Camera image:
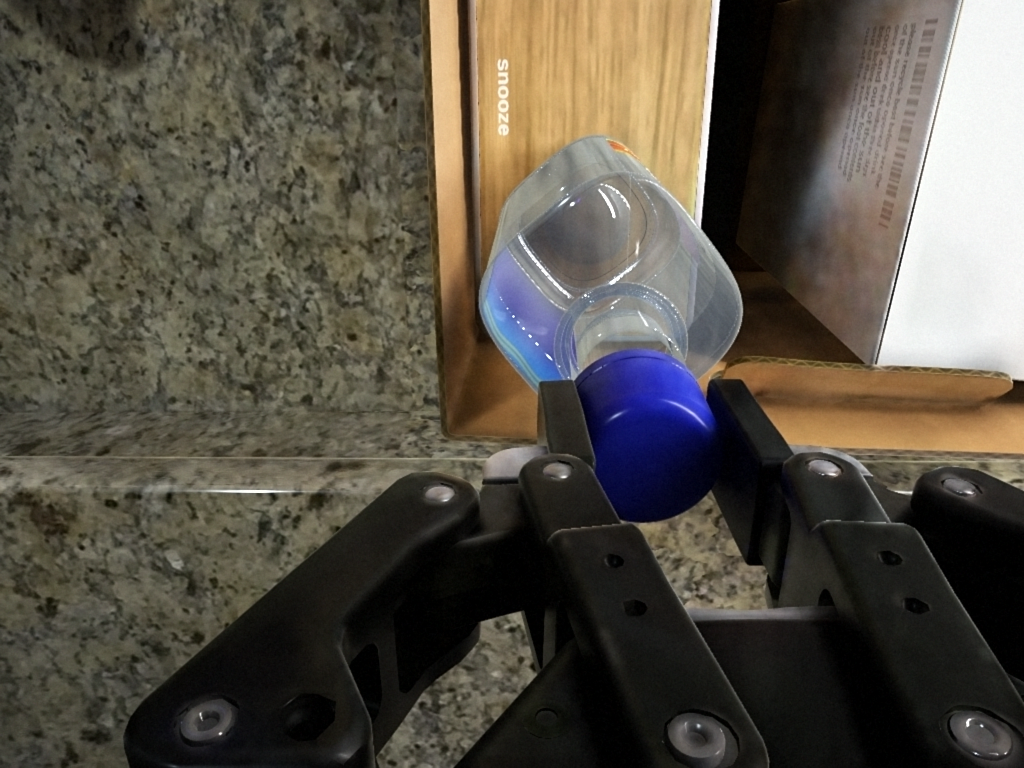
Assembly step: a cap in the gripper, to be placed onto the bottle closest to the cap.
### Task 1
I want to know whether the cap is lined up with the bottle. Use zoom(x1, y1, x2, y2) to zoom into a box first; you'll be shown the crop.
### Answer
zoom(520, 220, 820, 520)
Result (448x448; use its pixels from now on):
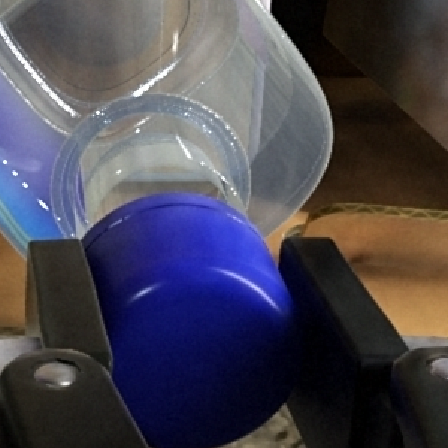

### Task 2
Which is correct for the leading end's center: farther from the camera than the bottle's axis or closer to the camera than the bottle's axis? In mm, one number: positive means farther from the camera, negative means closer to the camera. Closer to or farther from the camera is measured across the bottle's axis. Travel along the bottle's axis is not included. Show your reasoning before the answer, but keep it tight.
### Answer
Leading end at (167, 286), bottle at (163, 237)
Gap along the axis ≈ 4.1 mm
Pushed straight on, it lands at (164, 274)
Its miss has a component of 36.9 px farther from the camera
Scale that way ≈ 6.19 px/mm
Offset = 36.9 / 6.19 = 6.0 mm
Answer: 6.0

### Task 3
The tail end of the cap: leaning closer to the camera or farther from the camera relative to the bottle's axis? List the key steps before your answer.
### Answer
If it were straight, the cap would be seen about 25° from end-on
It's seen about 31° from end-on
Its tail end leans 31 - 25 = 6° farther from the camera, so its leading end points closer to the camera
Answer: Farther

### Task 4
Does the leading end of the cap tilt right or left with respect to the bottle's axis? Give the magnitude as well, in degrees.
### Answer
Left, 2°
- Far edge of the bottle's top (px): (182, 312)
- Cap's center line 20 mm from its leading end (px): (192, 361)
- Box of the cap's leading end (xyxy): [63, 191, 271, 373]
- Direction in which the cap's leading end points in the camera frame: [-0.03, -0.46, 0.89]
